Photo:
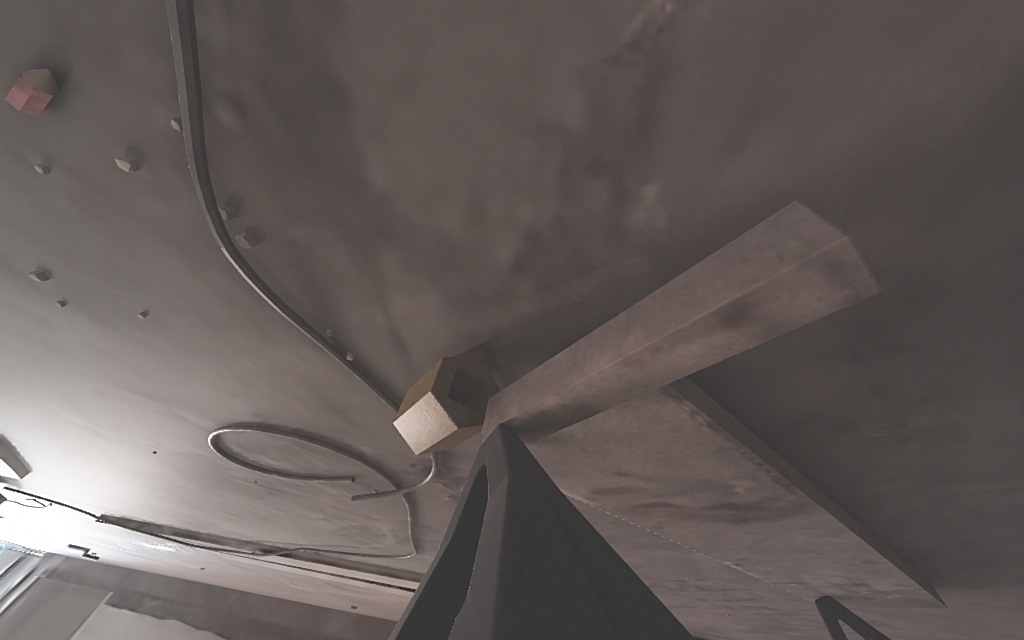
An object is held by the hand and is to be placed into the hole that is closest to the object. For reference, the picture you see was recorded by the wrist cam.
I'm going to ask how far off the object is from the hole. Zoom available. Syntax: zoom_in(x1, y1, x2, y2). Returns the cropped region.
zoom_in(390, 310, 610, 530)
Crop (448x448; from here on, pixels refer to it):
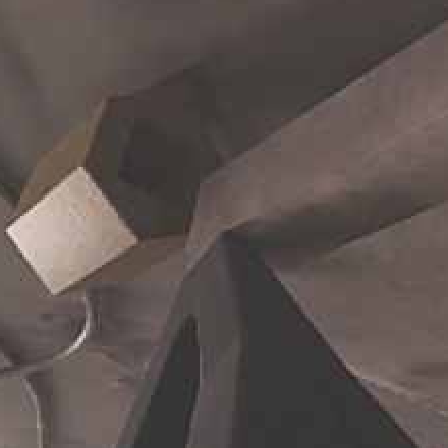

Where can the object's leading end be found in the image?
(226, 231)

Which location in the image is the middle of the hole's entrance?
(160, 162)

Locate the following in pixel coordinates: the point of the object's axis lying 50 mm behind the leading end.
(428, 123)

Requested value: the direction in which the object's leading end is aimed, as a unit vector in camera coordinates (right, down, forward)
[-0.61, 0.52, 0.59]

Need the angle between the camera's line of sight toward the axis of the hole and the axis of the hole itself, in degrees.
41 deg

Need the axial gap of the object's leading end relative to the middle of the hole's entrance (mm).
9.8 mm

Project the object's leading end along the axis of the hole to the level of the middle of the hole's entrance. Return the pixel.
(197, 248)

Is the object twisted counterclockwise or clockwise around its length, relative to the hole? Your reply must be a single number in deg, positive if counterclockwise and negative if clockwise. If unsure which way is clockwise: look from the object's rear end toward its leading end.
0

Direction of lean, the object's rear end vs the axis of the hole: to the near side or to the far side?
Near side
